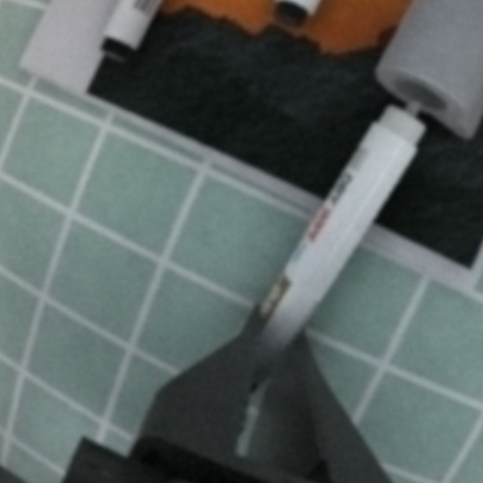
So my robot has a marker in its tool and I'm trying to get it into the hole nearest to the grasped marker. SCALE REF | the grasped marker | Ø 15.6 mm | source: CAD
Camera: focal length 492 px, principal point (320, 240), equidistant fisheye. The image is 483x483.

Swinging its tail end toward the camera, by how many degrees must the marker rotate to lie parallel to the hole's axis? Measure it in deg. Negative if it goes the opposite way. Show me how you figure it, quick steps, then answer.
If it were straight, the marker would be seen about 74° from end-on
It's seen about 82° from end-on
Its tail end leans 82 - 74 = 8° away from the camera, so its leading end points toward the camera
Answer: 8
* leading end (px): (417, 100)
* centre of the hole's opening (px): (420, 94)
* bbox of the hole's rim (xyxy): [392, 78, 447, 110]
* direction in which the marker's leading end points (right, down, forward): [0.51, -0.83, -0.21]
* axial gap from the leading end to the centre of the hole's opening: 2.0 mm
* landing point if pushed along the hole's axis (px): (419, 95)
